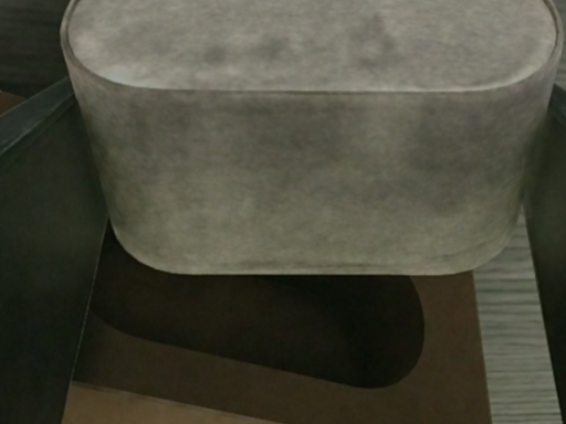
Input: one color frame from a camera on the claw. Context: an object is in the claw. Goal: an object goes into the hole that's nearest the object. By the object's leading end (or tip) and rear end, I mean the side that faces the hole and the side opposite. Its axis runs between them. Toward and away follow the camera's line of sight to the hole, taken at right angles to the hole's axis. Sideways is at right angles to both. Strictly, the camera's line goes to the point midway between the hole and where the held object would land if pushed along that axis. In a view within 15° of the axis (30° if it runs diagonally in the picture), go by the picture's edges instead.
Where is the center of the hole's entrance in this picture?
(259, 280)
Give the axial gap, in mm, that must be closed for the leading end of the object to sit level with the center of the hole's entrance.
27 mm
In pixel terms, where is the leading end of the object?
(315, 199)
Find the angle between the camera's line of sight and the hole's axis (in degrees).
37
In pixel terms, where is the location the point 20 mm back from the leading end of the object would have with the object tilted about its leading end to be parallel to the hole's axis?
(366, 133)
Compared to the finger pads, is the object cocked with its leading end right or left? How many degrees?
0 degrees
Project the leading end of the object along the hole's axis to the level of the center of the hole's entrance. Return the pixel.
(257, 274)
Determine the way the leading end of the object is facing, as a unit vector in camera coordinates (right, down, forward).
[-0.01, 0.74, 0.68]
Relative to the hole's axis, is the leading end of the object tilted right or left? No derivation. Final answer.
Right
